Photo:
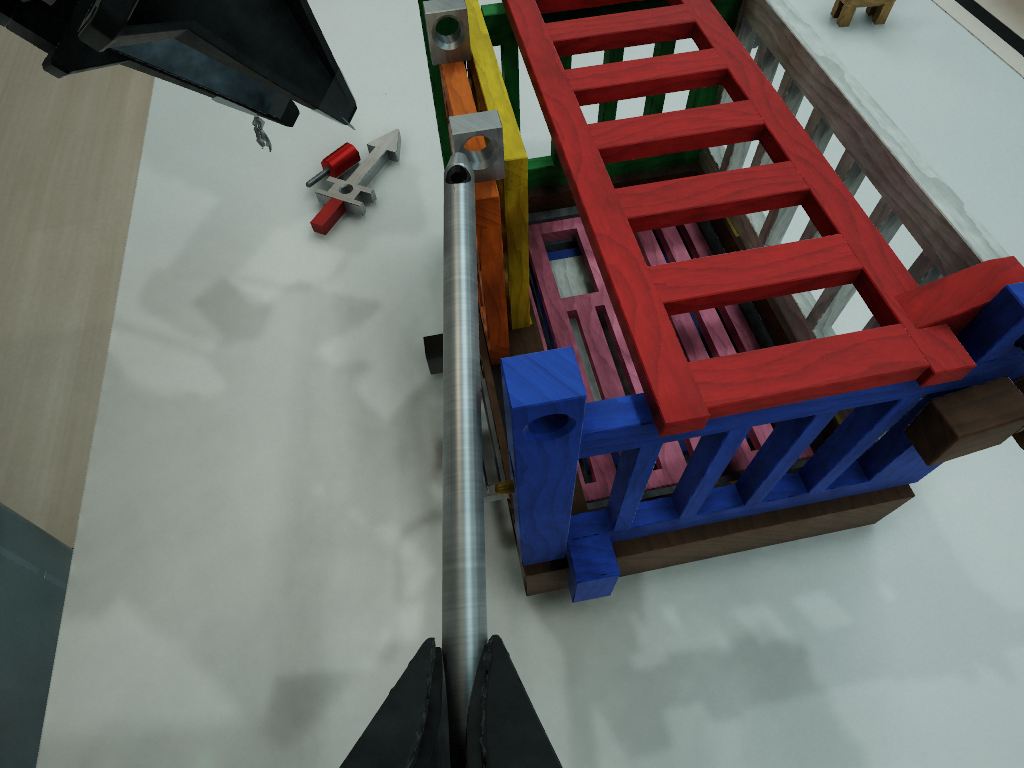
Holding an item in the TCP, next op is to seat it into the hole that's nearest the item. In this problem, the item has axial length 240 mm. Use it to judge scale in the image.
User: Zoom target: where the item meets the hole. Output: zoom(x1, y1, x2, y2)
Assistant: zoom(360, 70, 520, 230)
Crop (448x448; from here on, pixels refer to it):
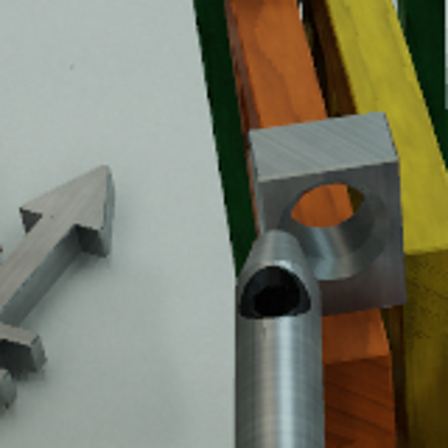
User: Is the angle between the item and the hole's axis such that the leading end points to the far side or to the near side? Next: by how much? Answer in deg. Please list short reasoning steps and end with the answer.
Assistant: If it were straight, the item would be seen about 37° from end-on
It's seen about 42° from end-on
Its tail end leans 42 - 37 = 5° to the far side, so its leading end points to the near side
Answer: Near side, 5°
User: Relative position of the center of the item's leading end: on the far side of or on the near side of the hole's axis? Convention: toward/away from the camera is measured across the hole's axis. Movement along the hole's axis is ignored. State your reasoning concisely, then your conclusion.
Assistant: Leading end at [276, 247], hole at [334, 230]
Gap along the axis ≈ 7.4 mm
Pushed straight in, it lands at [266, 200]
Its miss has a component of 45.9 px to the near side
Scale that way ≈ 8.82 px/mm
Offset = 45.9 / 8.82 = 5.2 mm
Answer: Near side
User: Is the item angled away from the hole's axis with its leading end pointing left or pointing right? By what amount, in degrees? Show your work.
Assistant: Leading end at [276, 247]
20 mm back along its center line: [278, 406]
If it were straight, that would be at [308, 389]
The difference has a component of 33.3 px left
At about 11.2 px/mm, that's 33.3 / 11.2 = 3.0 mm
Its tail end leans asin(3.0 / 20) = 9° that way, so its leading end points right
Answer: Right, 9°
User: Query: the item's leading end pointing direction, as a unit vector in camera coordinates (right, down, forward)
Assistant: [-0.05, -0.89, 0.46]
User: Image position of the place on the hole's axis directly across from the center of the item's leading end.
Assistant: [346, 277]
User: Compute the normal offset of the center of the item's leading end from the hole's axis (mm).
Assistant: 7.8 mm
